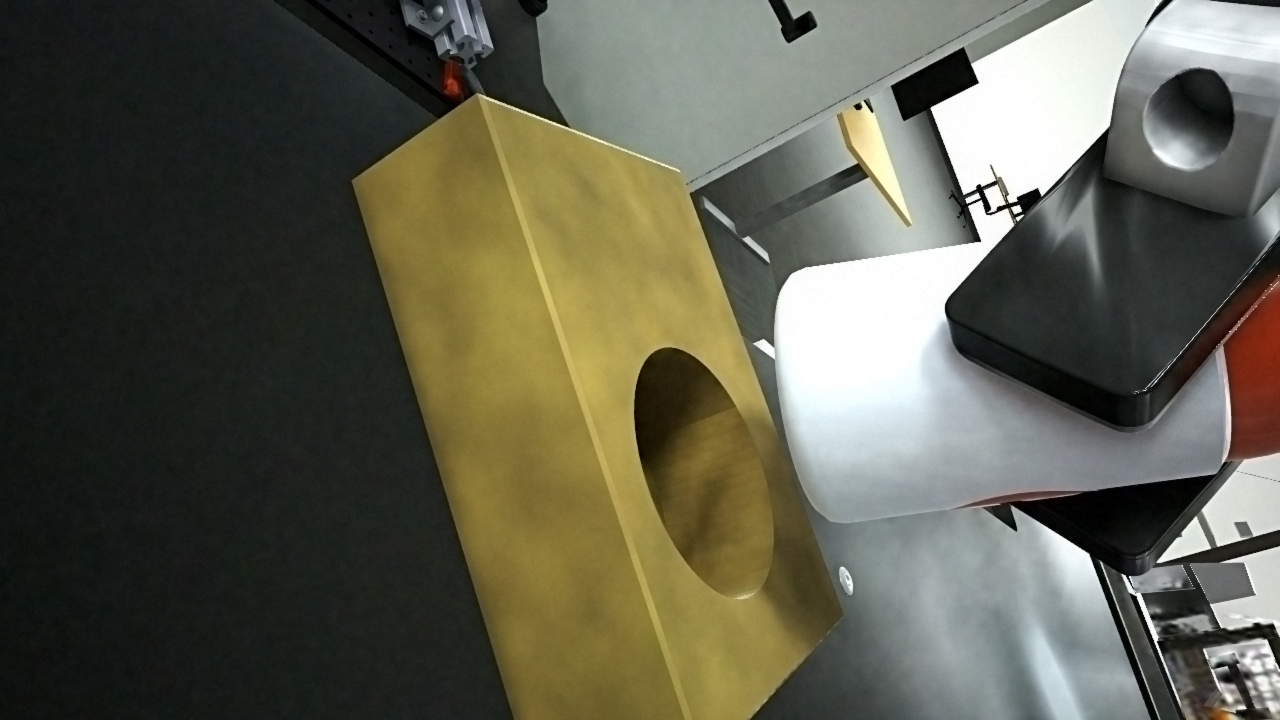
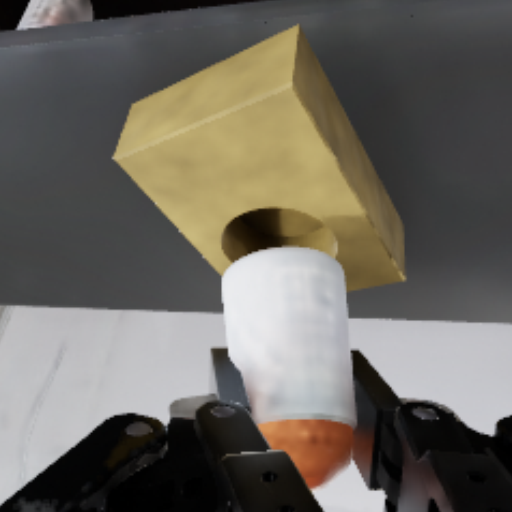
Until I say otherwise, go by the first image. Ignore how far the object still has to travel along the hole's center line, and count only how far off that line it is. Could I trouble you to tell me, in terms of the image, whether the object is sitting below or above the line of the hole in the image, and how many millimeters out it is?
Above, 4.7 mm

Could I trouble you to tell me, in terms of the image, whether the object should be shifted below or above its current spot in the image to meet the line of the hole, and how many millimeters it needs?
Below, 4.7 mm

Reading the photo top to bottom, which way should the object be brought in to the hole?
Toward the bottom

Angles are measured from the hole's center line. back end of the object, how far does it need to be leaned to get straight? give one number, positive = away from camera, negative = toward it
-4°

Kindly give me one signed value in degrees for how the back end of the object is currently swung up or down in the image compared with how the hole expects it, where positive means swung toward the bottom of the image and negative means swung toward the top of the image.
+12°

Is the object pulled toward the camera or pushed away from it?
pushed

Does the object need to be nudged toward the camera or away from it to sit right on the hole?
Toward it
